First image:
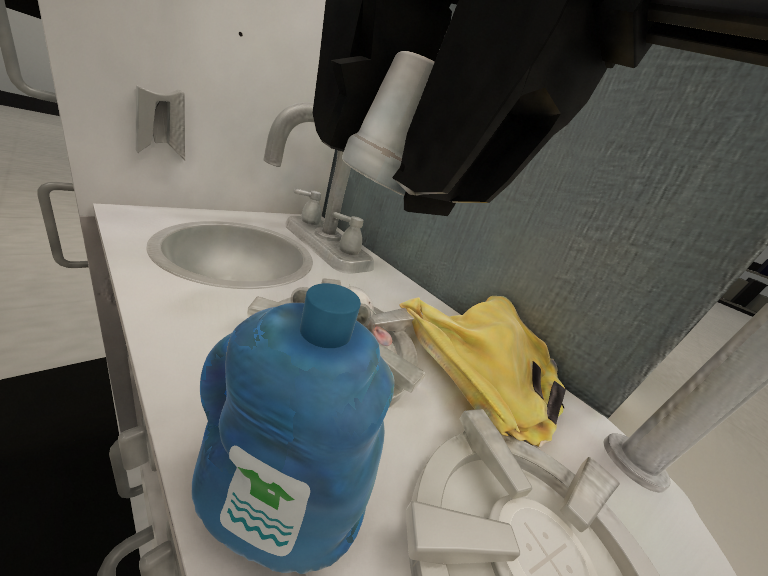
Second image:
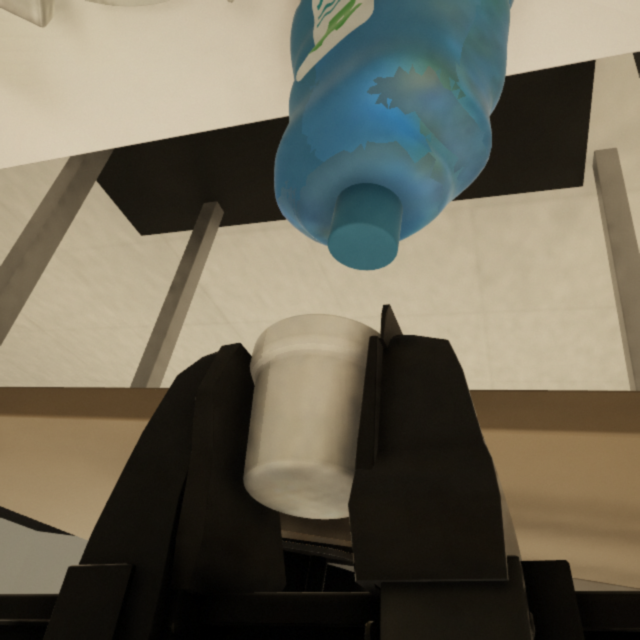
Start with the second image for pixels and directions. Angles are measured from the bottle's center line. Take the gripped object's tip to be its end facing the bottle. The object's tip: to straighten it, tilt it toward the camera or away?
Toward, by 8°.
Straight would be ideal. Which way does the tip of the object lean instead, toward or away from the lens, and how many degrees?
Away from the lens, 8°
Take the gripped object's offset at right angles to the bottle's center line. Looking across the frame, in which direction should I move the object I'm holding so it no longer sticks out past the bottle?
To the right.
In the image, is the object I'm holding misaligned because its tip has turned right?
No
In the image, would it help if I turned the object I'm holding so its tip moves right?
Yes
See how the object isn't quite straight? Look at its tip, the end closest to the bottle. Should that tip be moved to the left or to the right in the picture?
Right
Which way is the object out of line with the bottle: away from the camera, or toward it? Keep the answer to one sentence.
It is out of line toward the camera.
